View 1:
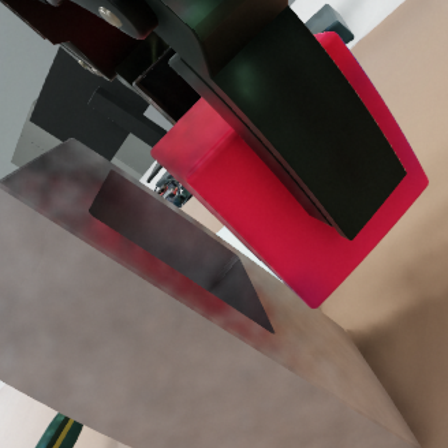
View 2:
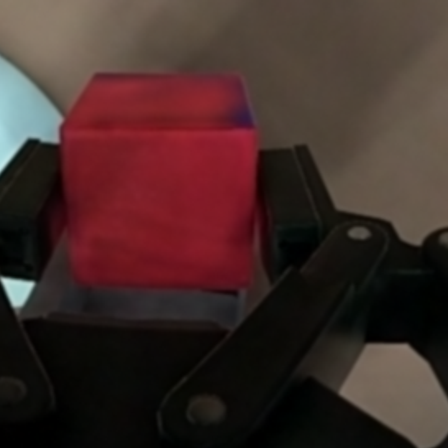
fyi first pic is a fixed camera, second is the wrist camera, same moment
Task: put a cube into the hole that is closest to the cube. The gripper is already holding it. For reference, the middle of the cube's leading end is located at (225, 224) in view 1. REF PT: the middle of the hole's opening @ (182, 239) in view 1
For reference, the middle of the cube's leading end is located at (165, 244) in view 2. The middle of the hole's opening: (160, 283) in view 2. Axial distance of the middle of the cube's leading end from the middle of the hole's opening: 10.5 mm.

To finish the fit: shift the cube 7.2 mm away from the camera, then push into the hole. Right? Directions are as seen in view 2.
No. That move goes the wrong way. Tilt the cube's rear end 6.9° right and 9.1° towards the camera, pivoting on its leading end. Twist it 6.9° clockwise, as seen from its rear end. Move the cube 7.2 mm towards the camera. Then slide it straight in.
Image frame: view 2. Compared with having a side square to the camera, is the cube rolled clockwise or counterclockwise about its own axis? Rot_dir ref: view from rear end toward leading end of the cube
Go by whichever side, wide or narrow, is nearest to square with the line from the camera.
Clockwise
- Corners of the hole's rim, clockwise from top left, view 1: (111, 168), (238, 256), (276, 336), (87, 212)
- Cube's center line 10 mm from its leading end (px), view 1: (249, 199)
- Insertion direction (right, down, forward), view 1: [-0.58, 0.74, 0.34]
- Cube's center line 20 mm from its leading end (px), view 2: (164, 189)
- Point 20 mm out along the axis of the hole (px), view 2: (165, 236)
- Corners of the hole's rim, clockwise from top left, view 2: (100, 215), (250, 242), (238, 363), (50, 324)
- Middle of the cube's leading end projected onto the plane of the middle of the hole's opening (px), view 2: (163, 267)
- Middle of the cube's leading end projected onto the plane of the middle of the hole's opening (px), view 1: (202, 252)
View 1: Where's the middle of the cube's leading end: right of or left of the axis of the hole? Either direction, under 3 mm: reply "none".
Right
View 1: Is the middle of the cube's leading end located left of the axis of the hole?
No
